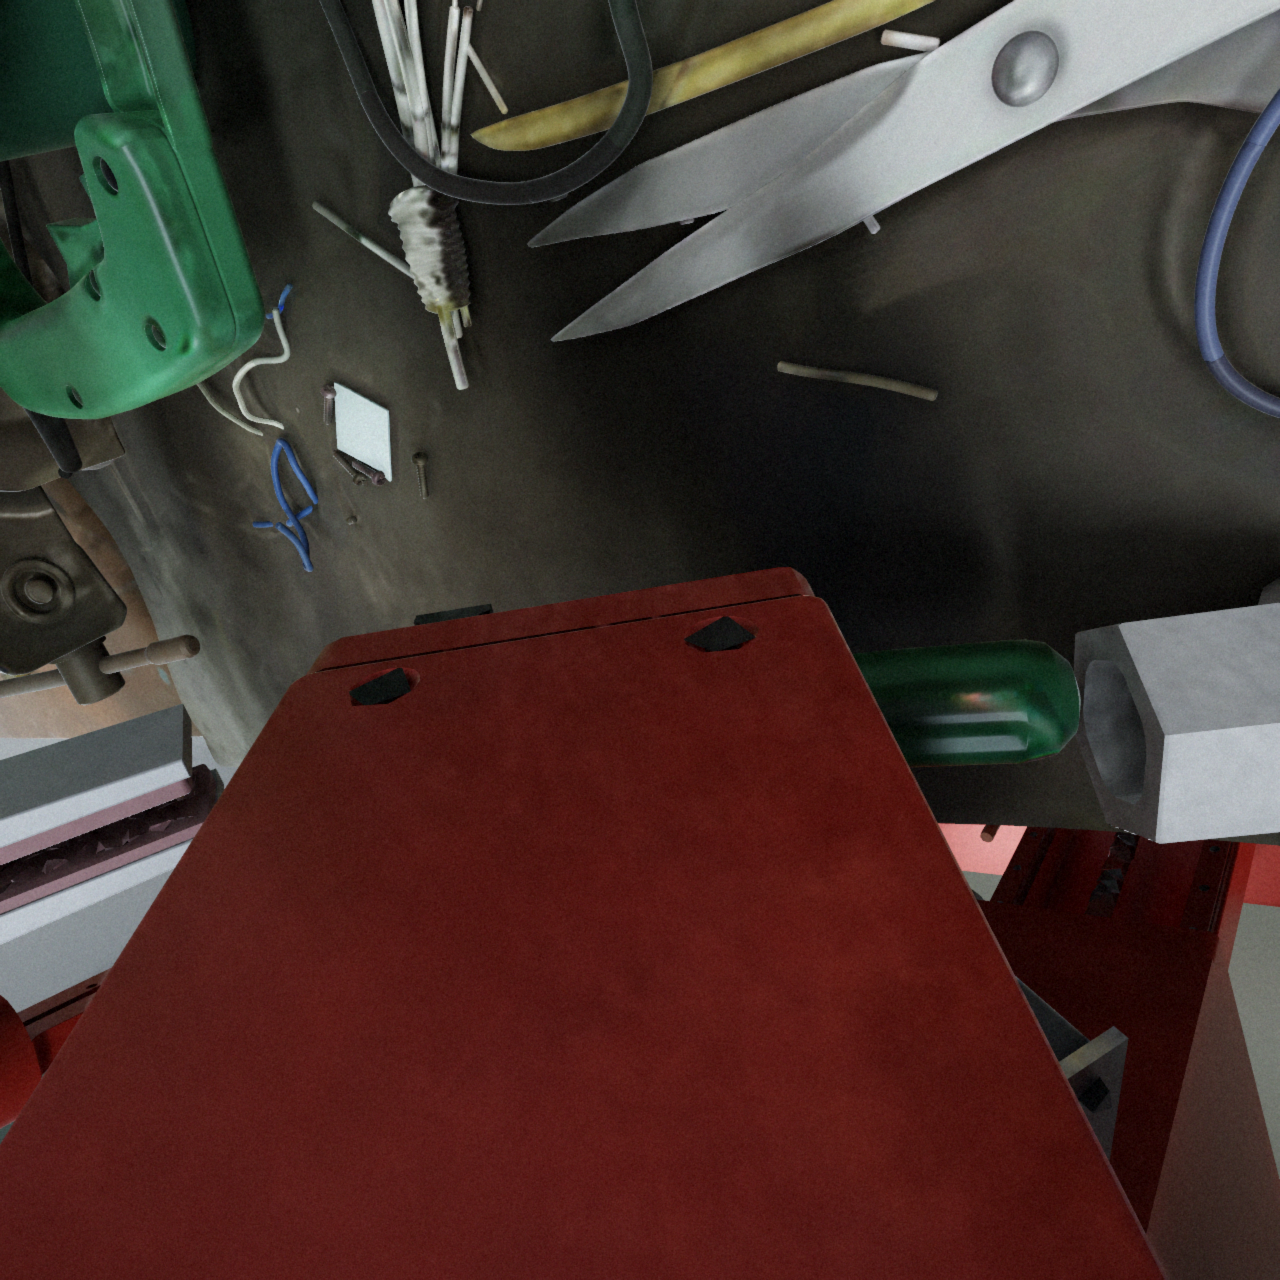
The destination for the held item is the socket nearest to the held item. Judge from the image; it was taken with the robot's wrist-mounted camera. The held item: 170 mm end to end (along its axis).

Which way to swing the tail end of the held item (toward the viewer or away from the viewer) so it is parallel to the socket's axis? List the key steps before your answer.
If it were straight, the held item would be seen about 72° from end-on
It's seen about 77° from end-on
Its tail end leans 77 - 72 = 5° away from the viewer, so its leading end points toward the viewer
Answer: Toward
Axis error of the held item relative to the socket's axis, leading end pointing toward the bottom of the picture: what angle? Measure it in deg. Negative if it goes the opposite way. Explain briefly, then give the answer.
Leading end at [1076, 697]
30 mm back along its center line: [927, 705]
If it were straight, that would be at [930, 714]
The difference has a component of 9.7 px toward the top of the picture
At about 4.66 px/mm, that's 9.7 / 4.66 = 2.1 mm
Its tail end leans asin(2.1 / 30) = 4° that way, so its leading end points toward the bottom of the picture
Answer: 4
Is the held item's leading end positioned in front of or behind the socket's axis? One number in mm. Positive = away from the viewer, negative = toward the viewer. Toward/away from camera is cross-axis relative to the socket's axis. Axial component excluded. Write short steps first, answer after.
Leading end at [1076, 697], socket at [1112, 730]
Gap along the axis ≈ 4.3 mm
Pushed straight in, it lands at [1098, 694]
Its miss has a component of 7.1 px away from the viewer
Scale that way ≈ 1.81 px/mm
Offset = 7.1 / 1.81 = 3.9 mm
Answer: 3.9
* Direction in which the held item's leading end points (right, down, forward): [0.97, -0.08, -0.23]
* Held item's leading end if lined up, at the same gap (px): [1090, 732]
